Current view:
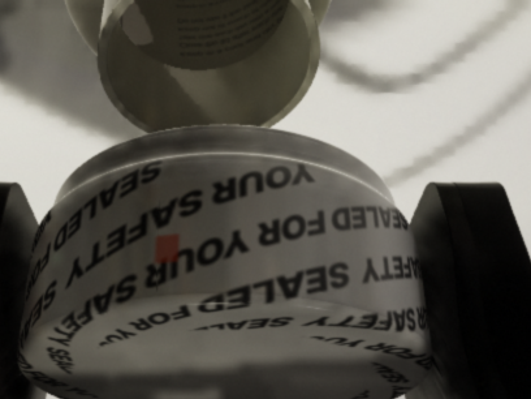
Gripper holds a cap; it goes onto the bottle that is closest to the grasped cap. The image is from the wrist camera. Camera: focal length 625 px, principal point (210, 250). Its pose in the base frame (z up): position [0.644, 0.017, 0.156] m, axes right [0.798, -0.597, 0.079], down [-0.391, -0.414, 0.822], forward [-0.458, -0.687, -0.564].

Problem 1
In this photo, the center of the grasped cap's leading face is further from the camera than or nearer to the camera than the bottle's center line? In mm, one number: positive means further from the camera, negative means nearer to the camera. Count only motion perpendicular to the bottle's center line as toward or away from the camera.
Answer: -4.7

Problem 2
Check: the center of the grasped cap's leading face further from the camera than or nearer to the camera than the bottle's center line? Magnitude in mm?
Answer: nearer, 4.7 mm

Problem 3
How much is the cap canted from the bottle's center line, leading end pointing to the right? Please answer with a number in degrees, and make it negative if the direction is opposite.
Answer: 5.8

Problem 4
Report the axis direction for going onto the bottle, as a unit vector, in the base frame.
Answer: [0.00, 0.00, -1.00]

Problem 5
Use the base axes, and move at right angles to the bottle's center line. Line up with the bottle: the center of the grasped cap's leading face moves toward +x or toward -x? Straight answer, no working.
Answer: -x

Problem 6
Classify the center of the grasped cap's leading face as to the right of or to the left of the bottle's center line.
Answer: left

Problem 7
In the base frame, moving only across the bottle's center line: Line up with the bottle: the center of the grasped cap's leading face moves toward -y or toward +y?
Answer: -y

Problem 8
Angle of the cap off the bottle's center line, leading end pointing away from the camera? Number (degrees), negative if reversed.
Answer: -6.4

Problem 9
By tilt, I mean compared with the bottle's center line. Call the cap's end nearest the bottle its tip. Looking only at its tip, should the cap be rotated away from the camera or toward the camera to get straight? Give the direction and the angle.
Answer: Away from the camera, 6.4°

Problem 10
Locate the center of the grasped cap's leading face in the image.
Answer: (223, 229)

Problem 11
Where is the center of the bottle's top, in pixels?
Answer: (209, 67)

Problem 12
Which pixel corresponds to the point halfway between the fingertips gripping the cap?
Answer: (224, 222)

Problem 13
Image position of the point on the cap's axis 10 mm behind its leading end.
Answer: (223, 313)

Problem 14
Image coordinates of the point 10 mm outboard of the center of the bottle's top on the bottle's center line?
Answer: (215, 115)

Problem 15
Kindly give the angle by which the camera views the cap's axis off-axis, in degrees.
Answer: 60.4 deg

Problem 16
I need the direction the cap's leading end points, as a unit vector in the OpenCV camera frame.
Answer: [0.01, -0.89, 0.46]

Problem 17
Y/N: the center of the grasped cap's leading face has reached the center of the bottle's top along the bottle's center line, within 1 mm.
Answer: no

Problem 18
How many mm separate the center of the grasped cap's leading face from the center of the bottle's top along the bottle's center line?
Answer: 32.9 mm

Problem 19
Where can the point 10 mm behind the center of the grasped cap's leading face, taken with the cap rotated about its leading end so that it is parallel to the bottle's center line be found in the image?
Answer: (232, 307)

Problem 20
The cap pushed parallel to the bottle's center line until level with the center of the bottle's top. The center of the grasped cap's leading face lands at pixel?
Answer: (202, 41)

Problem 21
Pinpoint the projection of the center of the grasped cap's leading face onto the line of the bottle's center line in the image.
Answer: (231, 251)
